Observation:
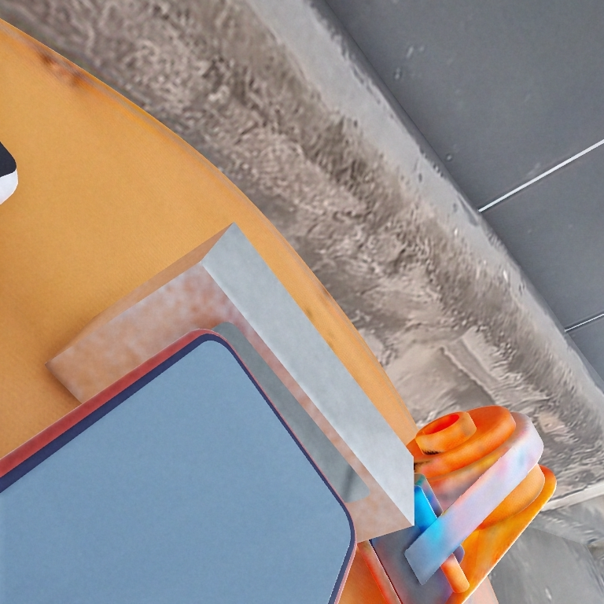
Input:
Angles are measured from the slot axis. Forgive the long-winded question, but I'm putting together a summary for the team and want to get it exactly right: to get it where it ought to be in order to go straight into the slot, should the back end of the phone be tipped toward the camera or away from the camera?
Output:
Away
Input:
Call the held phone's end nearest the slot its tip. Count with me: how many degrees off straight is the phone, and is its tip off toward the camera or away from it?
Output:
6 degrees, away from the camera.
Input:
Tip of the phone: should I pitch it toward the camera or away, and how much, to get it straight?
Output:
Toward, 6°
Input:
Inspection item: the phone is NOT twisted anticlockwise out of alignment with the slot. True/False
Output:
False
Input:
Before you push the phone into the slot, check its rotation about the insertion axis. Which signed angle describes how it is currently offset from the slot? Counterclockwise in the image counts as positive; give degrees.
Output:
+4°
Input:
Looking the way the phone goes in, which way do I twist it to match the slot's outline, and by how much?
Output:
Clockwise, 4°
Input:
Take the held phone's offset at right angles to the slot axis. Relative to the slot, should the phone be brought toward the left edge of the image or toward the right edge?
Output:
It should be brought toward the right edge.
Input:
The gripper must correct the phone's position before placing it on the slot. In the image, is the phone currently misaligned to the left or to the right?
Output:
To the left
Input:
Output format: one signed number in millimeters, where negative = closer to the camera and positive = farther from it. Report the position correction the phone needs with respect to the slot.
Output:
4.4
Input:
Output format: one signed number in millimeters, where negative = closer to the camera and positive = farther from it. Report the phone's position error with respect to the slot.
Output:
-4.4
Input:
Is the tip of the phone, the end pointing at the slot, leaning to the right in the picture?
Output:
Yes
